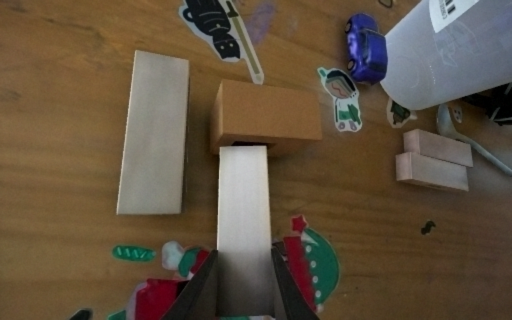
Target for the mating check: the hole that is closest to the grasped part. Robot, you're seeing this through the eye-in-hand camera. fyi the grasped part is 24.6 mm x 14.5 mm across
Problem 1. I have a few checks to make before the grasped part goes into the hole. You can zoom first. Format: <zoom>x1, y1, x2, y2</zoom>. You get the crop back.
<zoom>110, 60, 370, 320</zoom>
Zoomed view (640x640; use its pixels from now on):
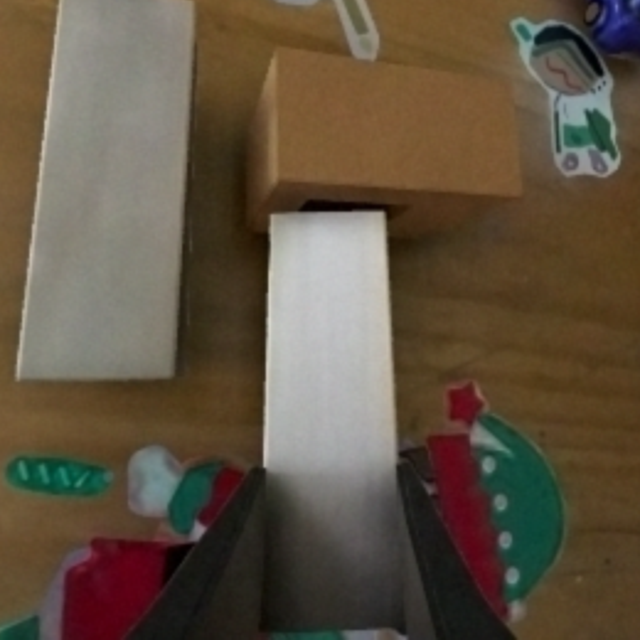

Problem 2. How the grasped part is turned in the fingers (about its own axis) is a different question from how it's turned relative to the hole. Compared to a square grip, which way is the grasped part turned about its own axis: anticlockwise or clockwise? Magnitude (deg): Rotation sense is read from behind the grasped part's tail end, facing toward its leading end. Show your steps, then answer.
Across its leading end, its midline runs from (274, 224) to (383, 222)
Square in the fingers, that would run from (274, 224) to (383, 221)
So it's rolled about 1° clockwise
Final answer: clockwise, 1°

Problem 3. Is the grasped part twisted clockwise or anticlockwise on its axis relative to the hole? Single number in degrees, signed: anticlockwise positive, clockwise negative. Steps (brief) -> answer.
Across its leading end, its midline runs from (274, 224) to (383, 222)
Matched to the hole, that would run from (274, 218) to (380, 228)
So it's rolled about 17° anticlockwise
Final answer: 17

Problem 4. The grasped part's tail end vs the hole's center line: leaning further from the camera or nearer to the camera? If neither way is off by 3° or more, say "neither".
nearer

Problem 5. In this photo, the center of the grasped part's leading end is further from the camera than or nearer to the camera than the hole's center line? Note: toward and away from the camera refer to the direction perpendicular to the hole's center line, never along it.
nearer

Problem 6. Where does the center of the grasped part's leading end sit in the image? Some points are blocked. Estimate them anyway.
(329, 223)

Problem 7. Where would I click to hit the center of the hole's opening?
(352, 211)

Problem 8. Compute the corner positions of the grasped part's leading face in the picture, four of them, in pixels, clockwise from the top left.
(269, 211), (385, 209), (381, 233), (277, 235)

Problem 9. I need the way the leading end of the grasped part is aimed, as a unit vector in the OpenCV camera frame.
[-0.03, -0.94, 0.34]

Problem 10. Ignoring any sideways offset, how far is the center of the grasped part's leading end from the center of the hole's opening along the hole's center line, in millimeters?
5.0 mm

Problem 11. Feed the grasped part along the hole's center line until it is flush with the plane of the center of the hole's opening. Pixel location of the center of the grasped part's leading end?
(328, 201)

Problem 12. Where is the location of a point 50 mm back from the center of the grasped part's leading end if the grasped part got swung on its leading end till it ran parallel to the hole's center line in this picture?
(334, 458)
